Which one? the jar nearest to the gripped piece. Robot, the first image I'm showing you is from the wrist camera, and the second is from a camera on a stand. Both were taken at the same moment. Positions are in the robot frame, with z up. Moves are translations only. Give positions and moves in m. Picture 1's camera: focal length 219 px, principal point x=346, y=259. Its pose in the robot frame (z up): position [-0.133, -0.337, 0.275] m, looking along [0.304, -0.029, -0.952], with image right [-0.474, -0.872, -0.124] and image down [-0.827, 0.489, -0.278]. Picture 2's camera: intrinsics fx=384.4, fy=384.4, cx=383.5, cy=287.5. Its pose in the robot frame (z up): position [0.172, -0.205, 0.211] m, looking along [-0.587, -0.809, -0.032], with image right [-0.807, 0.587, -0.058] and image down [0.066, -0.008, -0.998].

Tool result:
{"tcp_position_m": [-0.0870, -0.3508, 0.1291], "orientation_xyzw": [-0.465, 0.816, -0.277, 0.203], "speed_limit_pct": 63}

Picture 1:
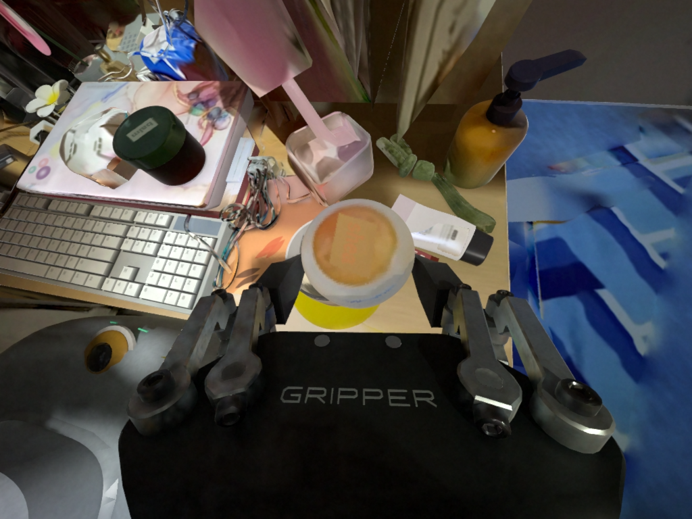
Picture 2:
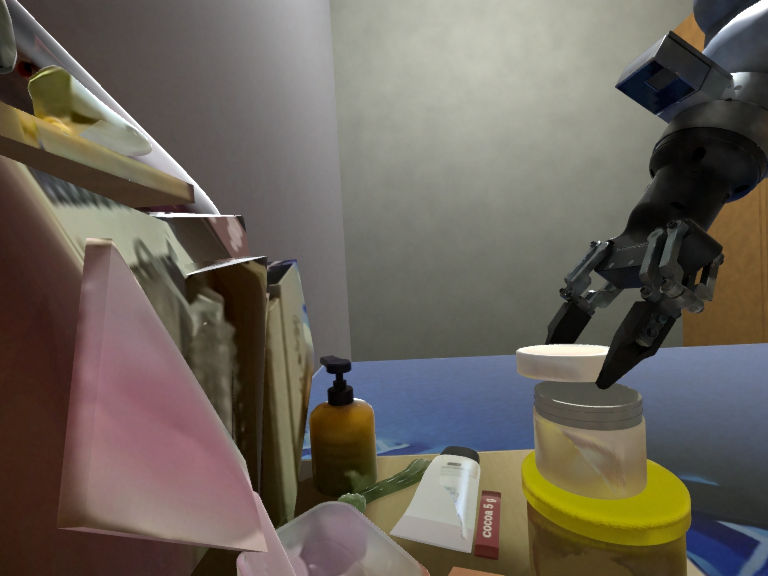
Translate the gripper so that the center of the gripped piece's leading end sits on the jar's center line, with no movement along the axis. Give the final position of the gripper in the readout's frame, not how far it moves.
[-0.0733, -0.3327, 0.1291]
